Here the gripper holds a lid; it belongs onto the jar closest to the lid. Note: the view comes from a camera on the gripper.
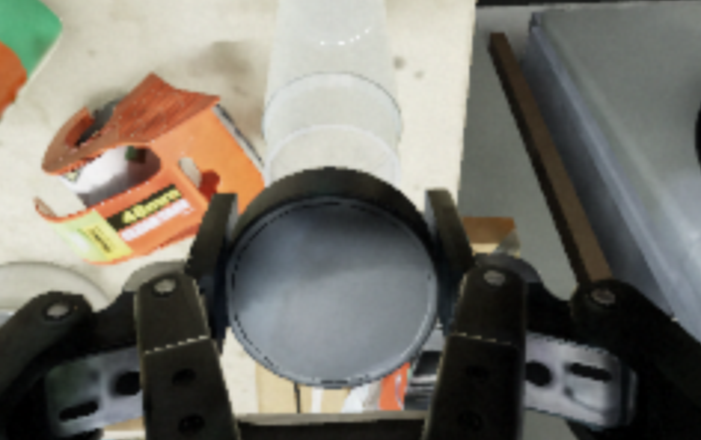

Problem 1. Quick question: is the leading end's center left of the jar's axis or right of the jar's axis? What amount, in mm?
0 mm
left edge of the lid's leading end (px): (228, 261)
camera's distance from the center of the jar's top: 19.8 cm
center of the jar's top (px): (332, 177)
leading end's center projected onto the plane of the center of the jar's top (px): (331, 164)
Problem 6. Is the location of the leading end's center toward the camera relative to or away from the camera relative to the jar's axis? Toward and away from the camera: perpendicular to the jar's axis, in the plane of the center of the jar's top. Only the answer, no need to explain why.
toward
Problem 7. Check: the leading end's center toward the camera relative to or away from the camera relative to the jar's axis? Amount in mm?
toward, 5 mm
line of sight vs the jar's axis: 45 degrees
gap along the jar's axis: 33 mm
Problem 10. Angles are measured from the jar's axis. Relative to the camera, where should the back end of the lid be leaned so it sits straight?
Away from the camera
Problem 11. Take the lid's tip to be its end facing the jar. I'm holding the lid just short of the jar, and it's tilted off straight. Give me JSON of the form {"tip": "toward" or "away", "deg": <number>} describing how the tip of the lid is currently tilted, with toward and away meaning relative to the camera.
{"tip": "away", "deg": 18}
